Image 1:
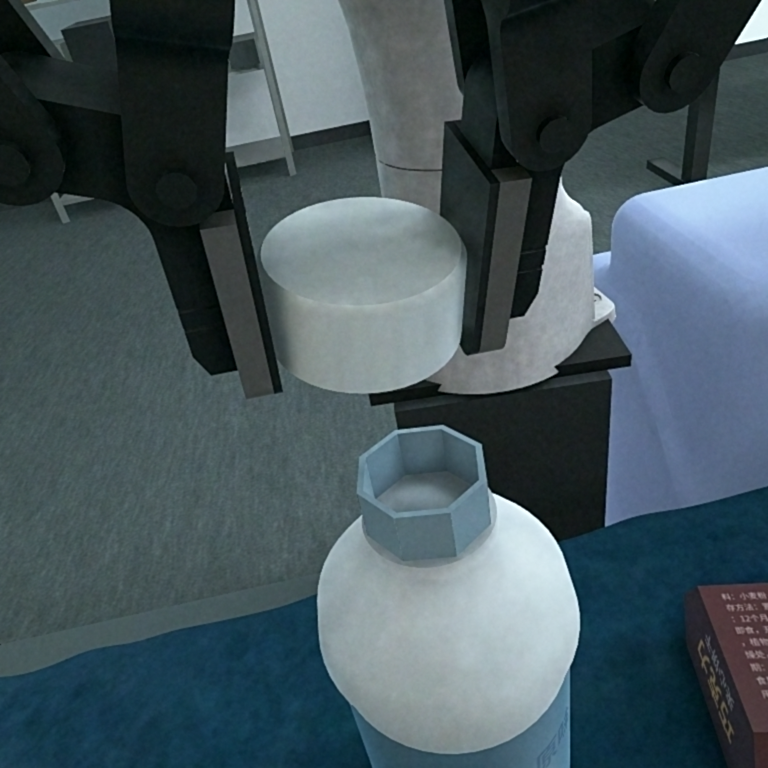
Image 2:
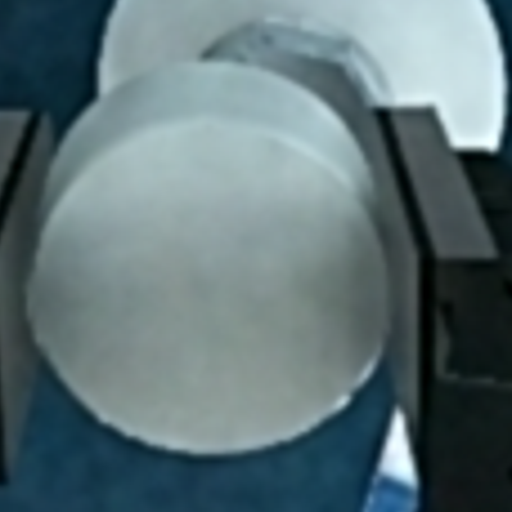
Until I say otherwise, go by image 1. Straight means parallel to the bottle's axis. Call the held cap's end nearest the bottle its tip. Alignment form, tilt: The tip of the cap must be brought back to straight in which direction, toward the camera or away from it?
The tip must be brought back 8.9° toward the camera.
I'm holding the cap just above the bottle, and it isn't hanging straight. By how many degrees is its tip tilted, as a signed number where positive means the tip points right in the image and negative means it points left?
-7.3°
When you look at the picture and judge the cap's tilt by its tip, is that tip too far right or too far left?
The tip is too far left.
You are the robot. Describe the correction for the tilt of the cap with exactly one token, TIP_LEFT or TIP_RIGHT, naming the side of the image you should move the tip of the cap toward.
TIP_RIGHT
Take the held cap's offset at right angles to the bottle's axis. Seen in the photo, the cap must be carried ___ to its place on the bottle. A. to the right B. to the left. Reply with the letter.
A
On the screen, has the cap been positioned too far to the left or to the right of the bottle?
It has been positioned too far to the left.
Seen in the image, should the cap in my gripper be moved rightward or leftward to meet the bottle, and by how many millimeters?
Rightward, 5.5 mm
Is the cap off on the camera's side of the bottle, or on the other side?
the camera's side
